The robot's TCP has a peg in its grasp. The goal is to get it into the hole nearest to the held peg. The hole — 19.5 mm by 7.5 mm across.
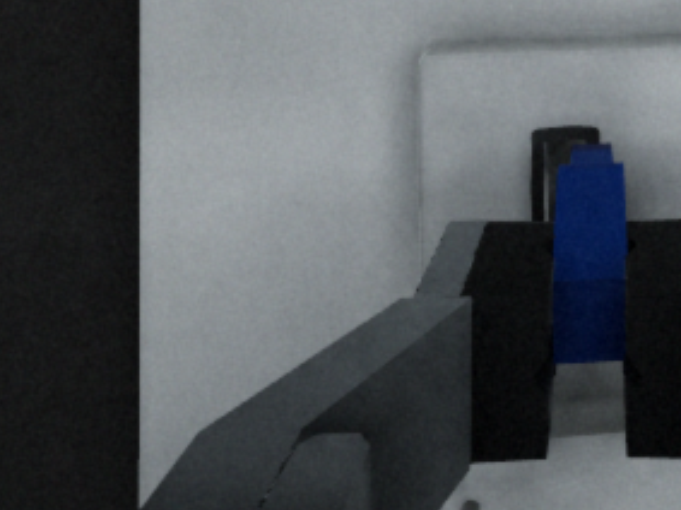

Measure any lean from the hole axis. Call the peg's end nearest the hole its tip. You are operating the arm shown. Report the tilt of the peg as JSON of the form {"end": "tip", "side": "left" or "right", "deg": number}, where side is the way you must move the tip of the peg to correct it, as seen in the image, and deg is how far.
{"end": "tip", "side": "left", "deg": 2}
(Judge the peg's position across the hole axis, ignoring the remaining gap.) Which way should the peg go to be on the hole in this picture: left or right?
left
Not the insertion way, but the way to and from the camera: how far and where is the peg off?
2.1 mm too close to the camera
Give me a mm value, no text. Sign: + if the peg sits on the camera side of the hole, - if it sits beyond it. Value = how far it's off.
2.1
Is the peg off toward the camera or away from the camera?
toward the camera
